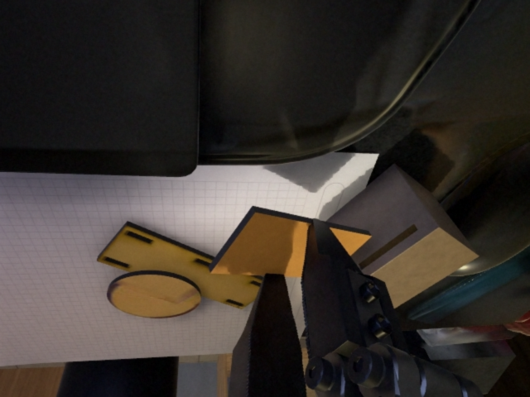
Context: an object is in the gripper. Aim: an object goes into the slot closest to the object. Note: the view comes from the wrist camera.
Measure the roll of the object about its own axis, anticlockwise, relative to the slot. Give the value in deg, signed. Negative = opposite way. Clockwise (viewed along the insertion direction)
2

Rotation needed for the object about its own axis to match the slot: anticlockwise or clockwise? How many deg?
2 degrees clockwise

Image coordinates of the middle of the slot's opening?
[386, 247]

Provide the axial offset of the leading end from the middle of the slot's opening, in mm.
12.1

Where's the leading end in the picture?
[347, 255]

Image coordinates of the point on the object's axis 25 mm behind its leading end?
[307, 250]

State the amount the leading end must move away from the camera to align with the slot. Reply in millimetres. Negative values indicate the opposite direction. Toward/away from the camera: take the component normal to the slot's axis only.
-6.7

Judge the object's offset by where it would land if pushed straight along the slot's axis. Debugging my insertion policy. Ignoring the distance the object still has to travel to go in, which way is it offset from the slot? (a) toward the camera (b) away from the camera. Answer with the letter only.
b

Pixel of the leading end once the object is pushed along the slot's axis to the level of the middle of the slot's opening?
[364, 264]

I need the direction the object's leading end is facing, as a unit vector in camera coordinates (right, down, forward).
[0.78, 0.18, 0.60]

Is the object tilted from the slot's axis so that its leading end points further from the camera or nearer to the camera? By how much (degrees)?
7 degrees further

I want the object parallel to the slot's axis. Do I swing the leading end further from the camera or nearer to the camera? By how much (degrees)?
7 degrees nearer

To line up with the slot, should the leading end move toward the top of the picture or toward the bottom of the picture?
up

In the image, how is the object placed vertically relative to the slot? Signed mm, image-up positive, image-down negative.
-11.4 mm

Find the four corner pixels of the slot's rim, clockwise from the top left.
[358, 264], [414, 223], [417, 229], [361, 270]

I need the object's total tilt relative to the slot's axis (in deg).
14
